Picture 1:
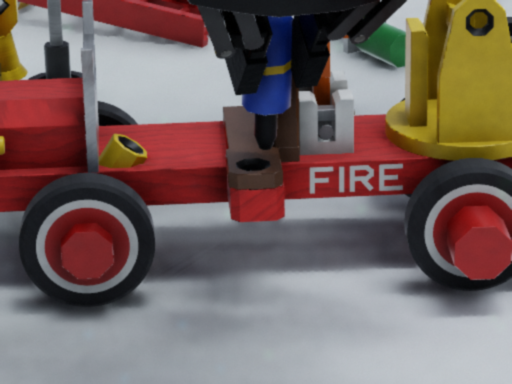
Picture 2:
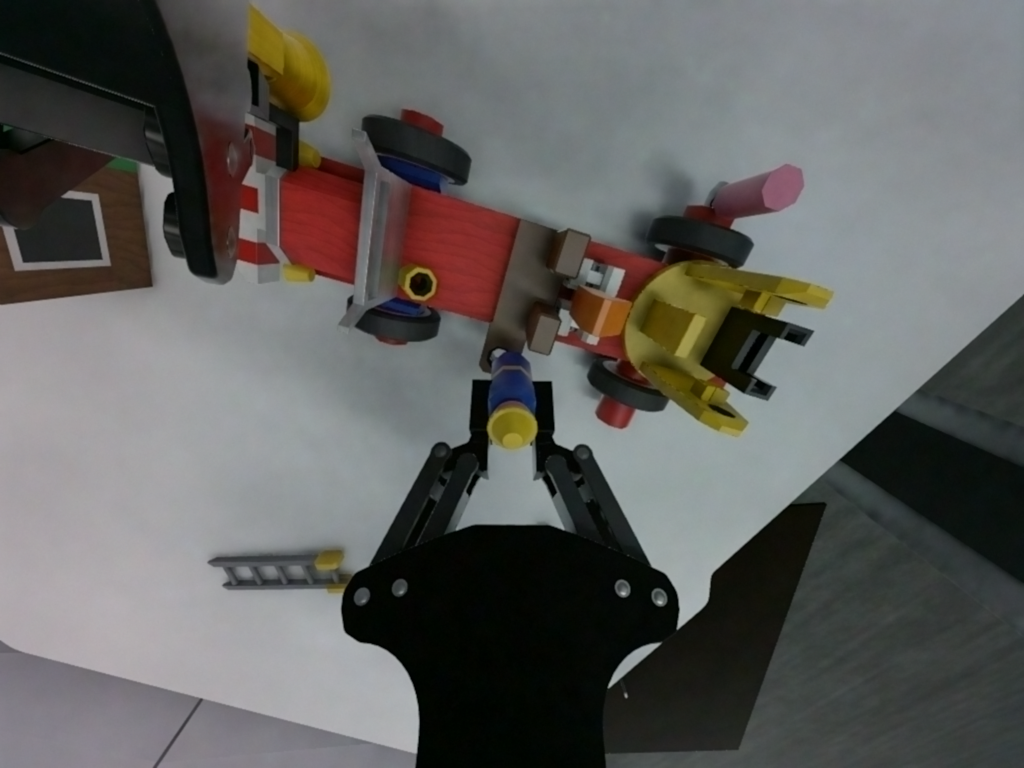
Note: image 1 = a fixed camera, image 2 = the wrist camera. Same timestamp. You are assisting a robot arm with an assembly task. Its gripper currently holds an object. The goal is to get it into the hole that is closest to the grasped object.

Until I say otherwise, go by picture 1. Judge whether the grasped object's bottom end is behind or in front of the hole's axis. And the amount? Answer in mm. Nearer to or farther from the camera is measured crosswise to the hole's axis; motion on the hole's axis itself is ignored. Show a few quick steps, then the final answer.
Picture 1: leading end at (265, 147), hole at (253, 164)
Picture 2: leading end at (511, 355), hole at (499, 358)
Let g be the gap along the axis, d the offset away from picture 1's camera, and s the offset to the right in picture 1
s ≈ 4.4 mm
In picture 1 it looks 5.8 mm out along the axis: 0.93 g + 0.37 d = 5.8
In picture 2 it looks -2.3 mm out along the axis: 0.32 g - 0.93 d + 0.18 s = -2.3
Solving: g = 4.3 mm, d = 4.8 mm
Final answer: behind, 4.8 mm
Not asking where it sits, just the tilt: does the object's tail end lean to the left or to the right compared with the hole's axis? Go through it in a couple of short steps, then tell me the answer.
Leading end at (265, 147)
30 mm back along its center line: (267, 68)
If it were straight, that would be at (263, 67)
The difference has a component of 3.3 px to the right
At about 2.87 px/mm, that's 3.3 / 2.87 = 1.1 mm
Its tail end leans asin(1.1 / 30) = 2° that way, so its leading end points to the left
Final answer: right
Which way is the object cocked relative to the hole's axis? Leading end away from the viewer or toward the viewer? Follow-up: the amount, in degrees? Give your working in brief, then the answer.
If it were straight, the object would be seen about 69° from end-on
It's seen about 66° from end-on
Its tail end leans 69 - 66 = 3° toward the viewer, so its leading end points away from the viewer
Final answer: away, 3°
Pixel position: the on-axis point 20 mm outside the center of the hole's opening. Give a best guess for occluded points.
(251, 111)
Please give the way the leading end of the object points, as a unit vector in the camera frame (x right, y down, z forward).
[-0.02, 0.90, 0.43]
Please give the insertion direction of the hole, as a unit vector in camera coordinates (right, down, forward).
[0.02, 0.92, 0.38]
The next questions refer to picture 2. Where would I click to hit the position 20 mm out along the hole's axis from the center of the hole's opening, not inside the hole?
(497, 373)
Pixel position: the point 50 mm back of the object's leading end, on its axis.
(511, 409)
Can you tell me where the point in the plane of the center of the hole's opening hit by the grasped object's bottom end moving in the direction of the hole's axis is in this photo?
(511, 352)
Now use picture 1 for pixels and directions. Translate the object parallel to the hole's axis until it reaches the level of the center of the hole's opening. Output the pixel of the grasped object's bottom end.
(265, 159)
